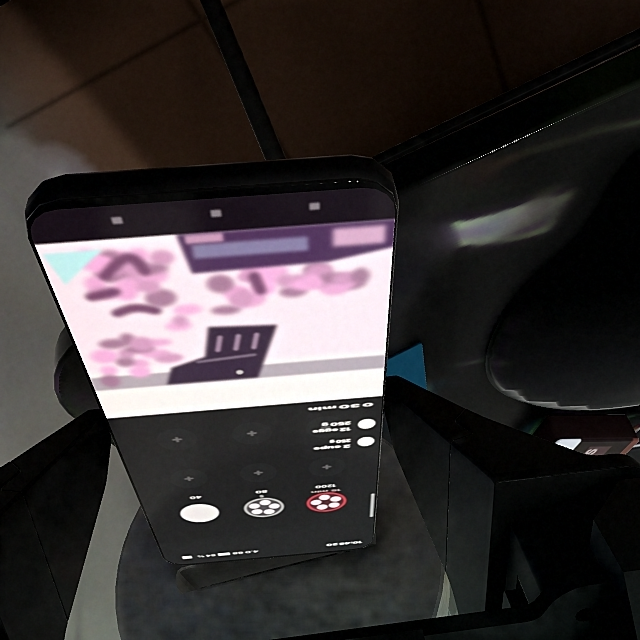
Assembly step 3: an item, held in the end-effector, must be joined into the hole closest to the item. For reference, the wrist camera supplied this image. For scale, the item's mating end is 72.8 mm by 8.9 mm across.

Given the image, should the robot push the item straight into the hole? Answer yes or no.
No. Swing the item's tail end 10° to the left and 3° toward the bottom of the picture, pivoting on its leading end. Roll it 5° anticlockwise, as seen from its tail end. Then push it straight in.
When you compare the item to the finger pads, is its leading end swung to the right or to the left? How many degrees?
0°
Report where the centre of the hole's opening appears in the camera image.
[275, 556]
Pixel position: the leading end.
[269, 548]
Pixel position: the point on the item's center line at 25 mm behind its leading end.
[264, 515]
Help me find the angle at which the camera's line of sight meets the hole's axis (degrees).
25°
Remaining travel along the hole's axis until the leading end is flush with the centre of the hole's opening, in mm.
8 mm
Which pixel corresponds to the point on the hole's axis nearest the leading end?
[269, 548]
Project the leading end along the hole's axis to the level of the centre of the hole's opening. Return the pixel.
[275, 556]
